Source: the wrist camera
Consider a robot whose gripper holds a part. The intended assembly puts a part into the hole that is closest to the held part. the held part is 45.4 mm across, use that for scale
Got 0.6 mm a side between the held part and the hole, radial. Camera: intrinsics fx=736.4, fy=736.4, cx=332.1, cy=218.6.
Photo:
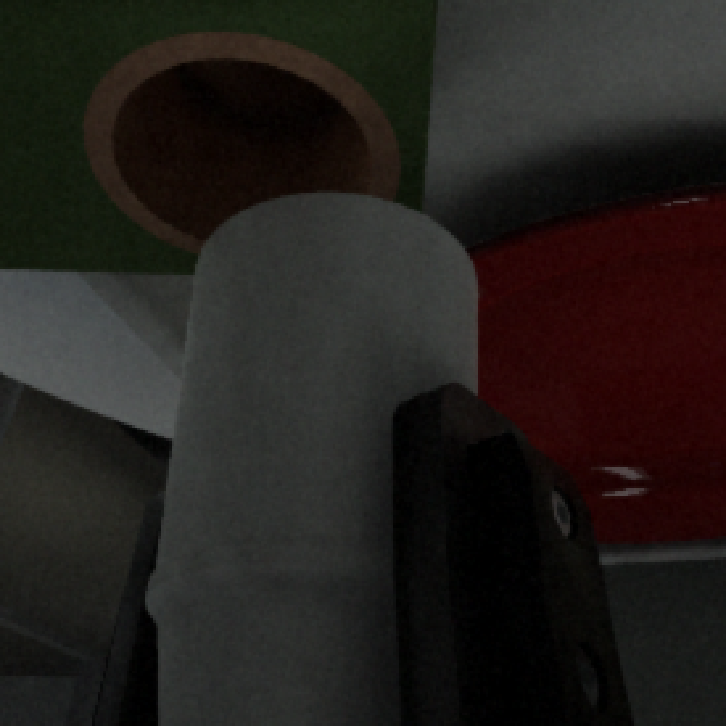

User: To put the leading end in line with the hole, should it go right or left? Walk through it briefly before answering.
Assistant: Leading end at (335, 288), hole at (242, 167)
Gap along the axis ≈ 22.3 mm
Pushed straight in, it lands at (343, 191)
Its miss has a component of 103.3 px right
Scale that way ≈ 5.52 px/mm
Offset = 103.3 / 5.52 = 18.7 mm
So: Left
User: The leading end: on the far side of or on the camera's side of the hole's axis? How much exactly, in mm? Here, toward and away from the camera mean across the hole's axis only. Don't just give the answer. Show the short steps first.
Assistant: Leading end at (335, 288), hole at (242, 167)
Gap along the axis ≈ 22.3 mm
Pushed straight in, it lands at (343, 191)
Its miss has a component of 9.1 px away from the camera
Scale that way ≈ 3.89 px/mm
Offset = 9.1 / 3.89 = 2.3 mm
So: Far side, 2.3 mm
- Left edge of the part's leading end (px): (196, 270)
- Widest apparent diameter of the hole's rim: 264 px
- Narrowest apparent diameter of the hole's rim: 186 px
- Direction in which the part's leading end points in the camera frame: [0.06, -0.73, 0.68]
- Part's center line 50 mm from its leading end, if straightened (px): (308, 629)
